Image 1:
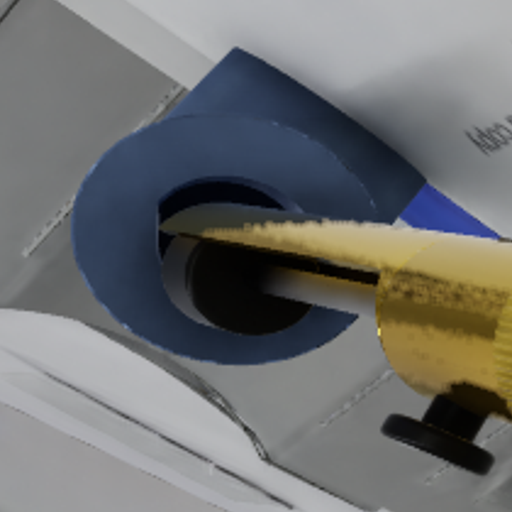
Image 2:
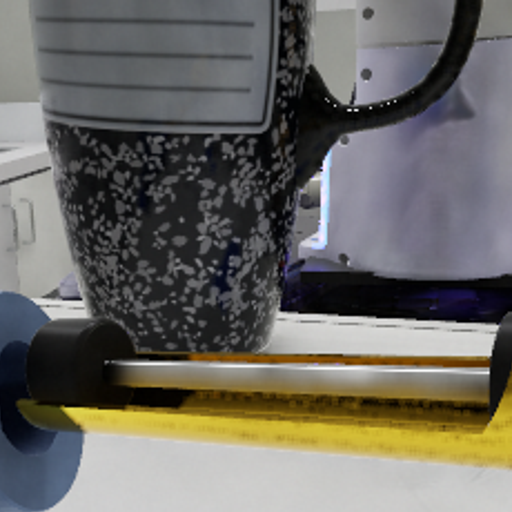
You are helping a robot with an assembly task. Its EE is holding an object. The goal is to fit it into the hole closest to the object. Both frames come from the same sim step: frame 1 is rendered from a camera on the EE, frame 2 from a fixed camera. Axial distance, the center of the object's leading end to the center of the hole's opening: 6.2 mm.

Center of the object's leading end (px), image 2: x=52, y=375
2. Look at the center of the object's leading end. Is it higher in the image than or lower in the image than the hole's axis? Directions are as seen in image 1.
Lower
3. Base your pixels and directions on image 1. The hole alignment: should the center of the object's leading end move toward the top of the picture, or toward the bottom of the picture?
Up
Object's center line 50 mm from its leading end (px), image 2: x=358, y=387
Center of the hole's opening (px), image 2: x=29, y=399
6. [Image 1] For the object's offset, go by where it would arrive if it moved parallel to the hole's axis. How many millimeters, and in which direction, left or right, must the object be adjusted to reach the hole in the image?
1.3 mm, right
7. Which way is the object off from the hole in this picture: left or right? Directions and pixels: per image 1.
left
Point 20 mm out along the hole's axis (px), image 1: x=243, y=241
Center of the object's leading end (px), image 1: x=229, y=264
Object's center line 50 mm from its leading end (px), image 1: x=392, y=298
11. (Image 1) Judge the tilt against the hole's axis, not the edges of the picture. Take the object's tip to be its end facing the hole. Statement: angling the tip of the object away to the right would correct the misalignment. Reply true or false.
true
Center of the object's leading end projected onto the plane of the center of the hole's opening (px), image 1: x=228, y=263
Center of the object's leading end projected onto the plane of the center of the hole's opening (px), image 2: x=19, y=382
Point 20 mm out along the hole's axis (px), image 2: x=140, y=377
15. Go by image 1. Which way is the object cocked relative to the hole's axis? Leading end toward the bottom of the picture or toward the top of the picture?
Up
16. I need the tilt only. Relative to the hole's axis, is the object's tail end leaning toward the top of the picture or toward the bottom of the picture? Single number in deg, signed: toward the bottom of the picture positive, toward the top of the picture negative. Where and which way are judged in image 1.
+4
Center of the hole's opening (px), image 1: x=237, y=240
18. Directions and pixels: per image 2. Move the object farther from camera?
Yes
